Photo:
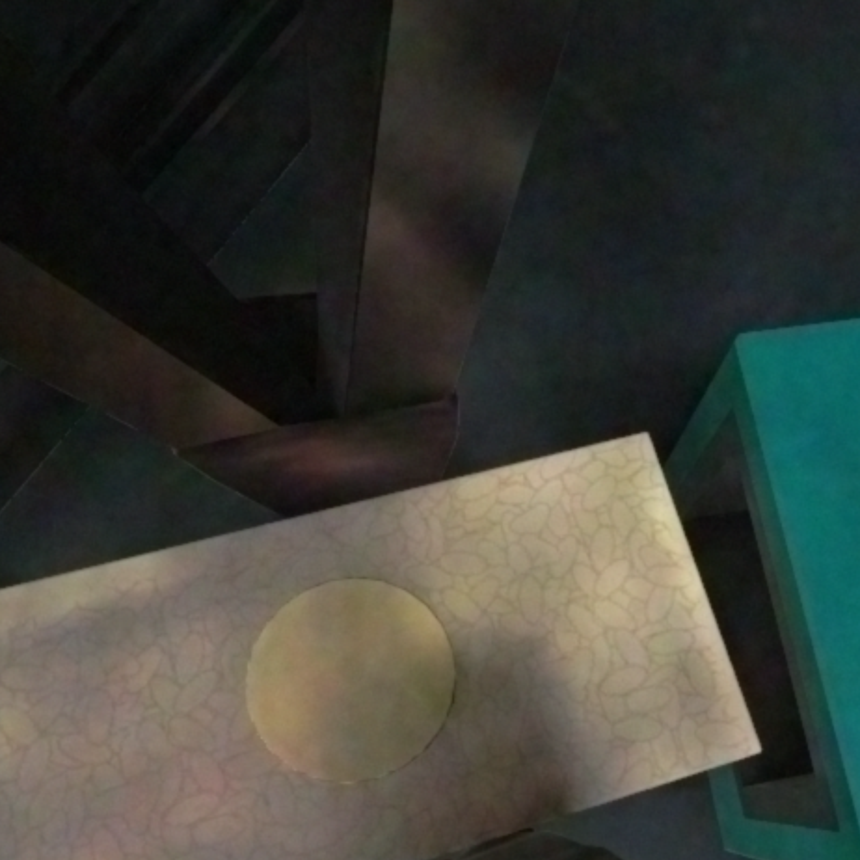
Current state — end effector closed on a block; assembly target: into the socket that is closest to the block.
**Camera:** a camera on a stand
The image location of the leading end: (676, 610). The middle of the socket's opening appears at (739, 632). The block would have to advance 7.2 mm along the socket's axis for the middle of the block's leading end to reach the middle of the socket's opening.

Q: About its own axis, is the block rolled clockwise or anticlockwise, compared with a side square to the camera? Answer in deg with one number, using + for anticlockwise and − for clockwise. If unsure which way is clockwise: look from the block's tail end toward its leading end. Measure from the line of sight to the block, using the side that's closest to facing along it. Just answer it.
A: 9

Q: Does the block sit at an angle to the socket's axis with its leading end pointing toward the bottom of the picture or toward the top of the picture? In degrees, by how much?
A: up, 6°

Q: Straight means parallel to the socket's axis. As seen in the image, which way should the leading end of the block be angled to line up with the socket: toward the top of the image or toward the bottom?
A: bottom

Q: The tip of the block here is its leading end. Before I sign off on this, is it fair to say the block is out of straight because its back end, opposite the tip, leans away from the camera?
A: No

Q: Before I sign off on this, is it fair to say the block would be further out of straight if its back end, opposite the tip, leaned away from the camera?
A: No

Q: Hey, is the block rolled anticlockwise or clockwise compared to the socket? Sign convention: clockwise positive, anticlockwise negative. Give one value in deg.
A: -2

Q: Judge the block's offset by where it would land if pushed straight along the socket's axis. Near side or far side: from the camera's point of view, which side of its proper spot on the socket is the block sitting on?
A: Near side

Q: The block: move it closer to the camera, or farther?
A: Farther

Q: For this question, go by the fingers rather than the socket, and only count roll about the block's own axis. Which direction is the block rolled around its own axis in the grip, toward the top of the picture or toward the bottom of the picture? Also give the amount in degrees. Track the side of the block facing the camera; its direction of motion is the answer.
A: up, 1°
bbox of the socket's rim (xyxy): [681, 450, 818, 788]
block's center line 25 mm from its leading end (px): (462, 671)
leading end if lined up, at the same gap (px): (679, 643)
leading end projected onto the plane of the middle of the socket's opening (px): (736, 600)
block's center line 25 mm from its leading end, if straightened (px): (457, 648)
